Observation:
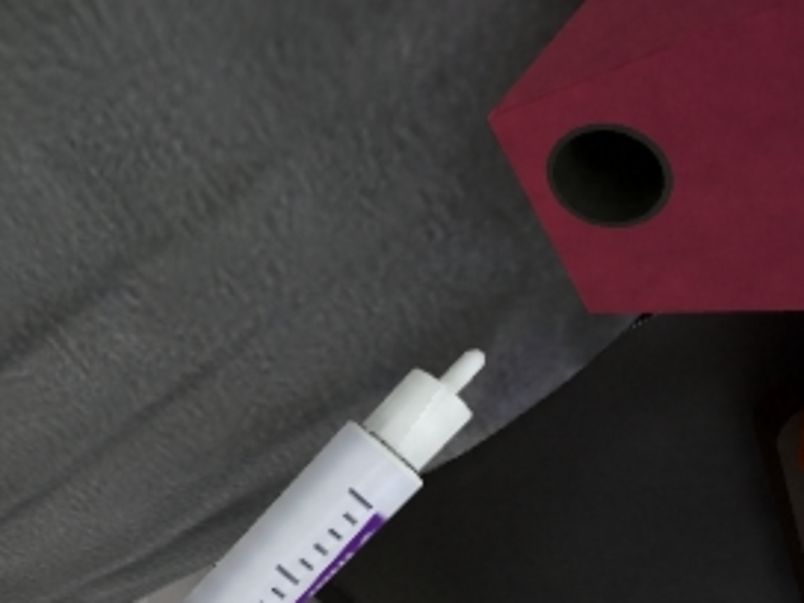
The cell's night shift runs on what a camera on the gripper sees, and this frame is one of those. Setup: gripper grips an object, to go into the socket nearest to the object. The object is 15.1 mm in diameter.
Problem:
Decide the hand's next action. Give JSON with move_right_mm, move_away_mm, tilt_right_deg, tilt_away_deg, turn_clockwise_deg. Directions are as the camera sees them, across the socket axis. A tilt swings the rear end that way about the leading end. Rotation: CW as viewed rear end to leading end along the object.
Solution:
{"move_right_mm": -2.6, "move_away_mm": 0.2, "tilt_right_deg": 3, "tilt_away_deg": -12, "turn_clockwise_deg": 0}

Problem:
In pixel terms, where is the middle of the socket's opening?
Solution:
(605, 179)

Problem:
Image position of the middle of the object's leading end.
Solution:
(480, 352)

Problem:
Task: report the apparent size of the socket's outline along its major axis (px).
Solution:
112 px

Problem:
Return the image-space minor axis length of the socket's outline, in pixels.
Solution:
90 px

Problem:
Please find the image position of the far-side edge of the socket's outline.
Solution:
(577, 212)

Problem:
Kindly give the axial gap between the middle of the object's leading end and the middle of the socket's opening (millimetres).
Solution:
32 mm

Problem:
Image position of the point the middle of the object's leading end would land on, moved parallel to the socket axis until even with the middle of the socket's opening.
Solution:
(621, 187)
